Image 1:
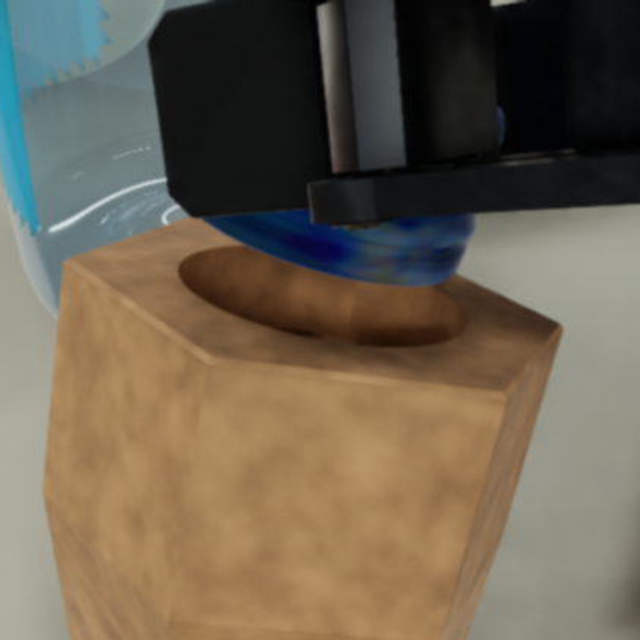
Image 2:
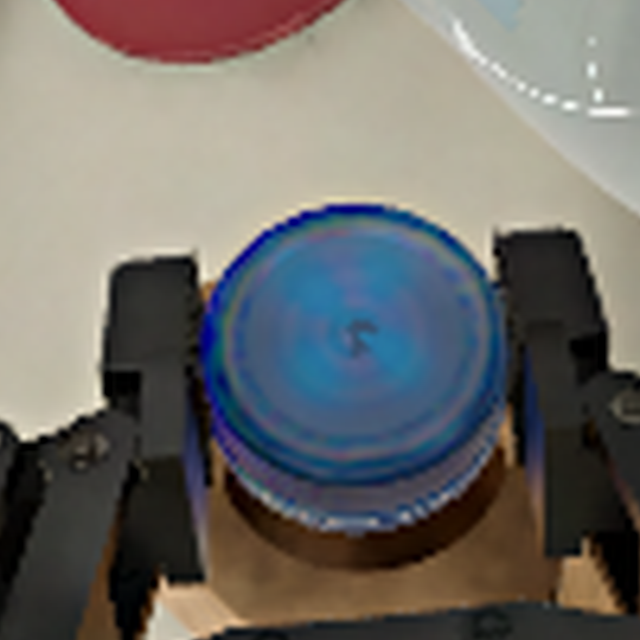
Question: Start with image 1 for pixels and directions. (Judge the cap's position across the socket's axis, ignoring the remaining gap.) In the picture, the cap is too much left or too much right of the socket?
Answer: Too much left

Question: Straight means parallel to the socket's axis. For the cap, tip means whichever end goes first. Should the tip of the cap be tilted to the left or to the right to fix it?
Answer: The tip should be tilted to the right.

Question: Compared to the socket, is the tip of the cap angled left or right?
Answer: Left.

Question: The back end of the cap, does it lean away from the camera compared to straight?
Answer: No

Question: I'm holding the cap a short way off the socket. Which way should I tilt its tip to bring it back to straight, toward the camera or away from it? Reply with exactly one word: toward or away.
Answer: toward
